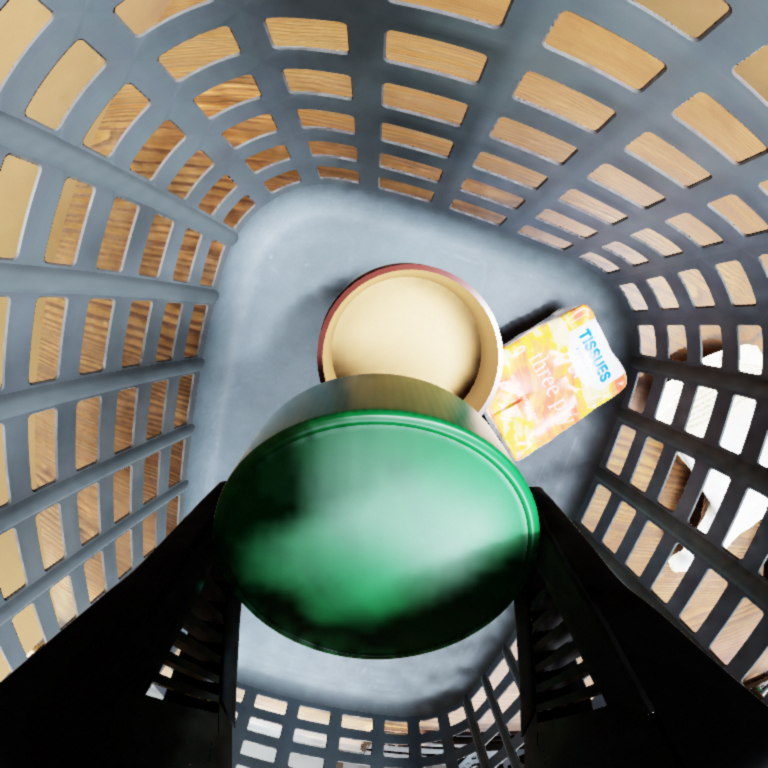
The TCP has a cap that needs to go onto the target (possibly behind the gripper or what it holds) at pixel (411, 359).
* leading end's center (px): [376, 506]
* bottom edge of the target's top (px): [410, 450]
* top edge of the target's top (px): [412, 263]
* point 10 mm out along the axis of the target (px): [414, 363]
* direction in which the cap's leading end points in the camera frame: [-0.02, -0.27, 0.96]
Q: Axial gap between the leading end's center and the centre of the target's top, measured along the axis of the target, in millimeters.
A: Hard to tell when looking along the axis: roughly 30 to 43 mm. A look from the side would help.
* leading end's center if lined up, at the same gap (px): [422, 375]
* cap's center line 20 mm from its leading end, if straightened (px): [375, 552]
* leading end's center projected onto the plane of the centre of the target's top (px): [378, 459]
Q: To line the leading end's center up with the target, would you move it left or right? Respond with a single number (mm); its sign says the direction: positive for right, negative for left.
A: 10.6
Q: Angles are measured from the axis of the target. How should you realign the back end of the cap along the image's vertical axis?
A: Tilt it up
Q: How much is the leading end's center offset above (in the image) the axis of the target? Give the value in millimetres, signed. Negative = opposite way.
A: -32.8
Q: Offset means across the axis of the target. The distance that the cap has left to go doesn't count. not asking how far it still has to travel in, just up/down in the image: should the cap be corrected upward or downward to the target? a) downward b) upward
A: b
